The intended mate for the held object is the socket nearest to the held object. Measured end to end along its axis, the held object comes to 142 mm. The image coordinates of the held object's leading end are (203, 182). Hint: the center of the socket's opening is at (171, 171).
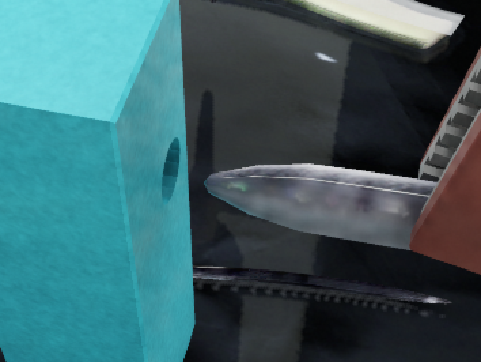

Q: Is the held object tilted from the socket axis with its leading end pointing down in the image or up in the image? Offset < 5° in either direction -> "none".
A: none

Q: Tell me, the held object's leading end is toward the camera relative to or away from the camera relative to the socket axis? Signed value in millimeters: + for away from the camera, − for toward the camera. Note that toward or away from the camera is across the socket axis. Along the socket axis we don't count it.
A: 3.7

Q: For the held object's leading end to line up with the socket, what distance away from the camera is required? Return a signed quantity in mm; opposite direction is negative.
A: -3.7

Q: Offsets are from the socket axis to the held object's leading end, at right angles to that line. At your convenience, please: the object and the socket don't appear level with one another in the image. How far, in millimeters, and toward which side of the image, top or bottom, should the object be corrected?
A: Toward the top, 0.7 mm

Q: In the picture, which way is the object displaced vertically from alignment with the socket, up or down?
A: Down

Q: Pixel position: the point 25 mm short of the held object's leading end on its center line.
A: (361, 208)

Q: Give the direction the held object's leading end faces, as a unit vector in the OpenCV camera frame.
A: [-0.95, -0.17, 0.27]

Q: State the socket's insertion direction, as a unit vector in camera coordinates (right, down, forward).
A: [-0.94, -0.20, 0.27]

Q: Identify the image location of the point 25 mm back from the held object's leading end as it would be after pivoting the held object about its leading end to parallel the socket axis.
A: (360, 212)

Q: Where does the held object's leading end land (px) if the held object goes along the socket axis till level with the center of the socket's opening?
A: (174, 176)

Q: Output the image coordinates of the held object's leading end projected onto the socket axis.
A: (200, 176)
